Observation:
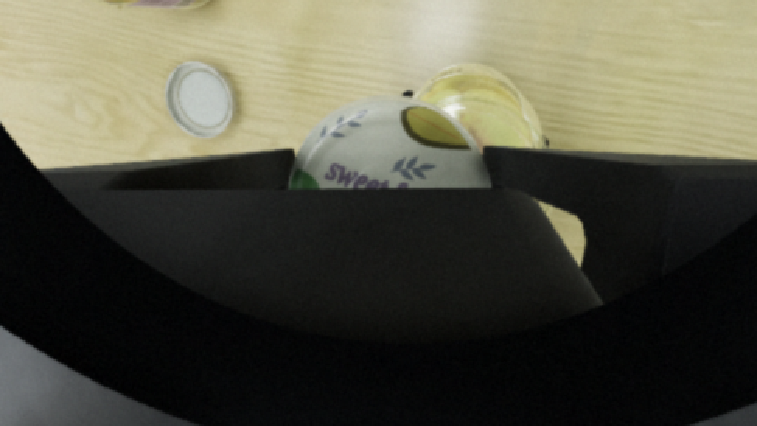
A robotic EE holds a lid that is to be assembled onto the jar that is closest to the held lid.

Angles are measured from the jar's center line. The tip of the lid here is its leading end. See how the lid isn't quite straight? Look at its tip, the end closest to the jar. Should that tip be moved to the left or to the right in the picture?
Right

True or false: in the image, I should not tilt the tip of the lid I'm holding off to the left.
True

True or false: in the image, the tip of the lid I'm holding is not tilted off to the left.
False

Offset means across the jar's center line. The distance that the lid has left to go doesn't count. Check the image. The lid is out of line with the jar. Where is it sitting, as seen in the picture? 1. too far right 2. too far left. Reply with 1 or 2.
2

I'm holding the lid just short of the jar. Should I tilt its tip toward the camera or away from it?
Toward the camera.

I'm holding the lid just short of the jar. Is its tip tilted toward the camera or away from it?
Away from the camera.
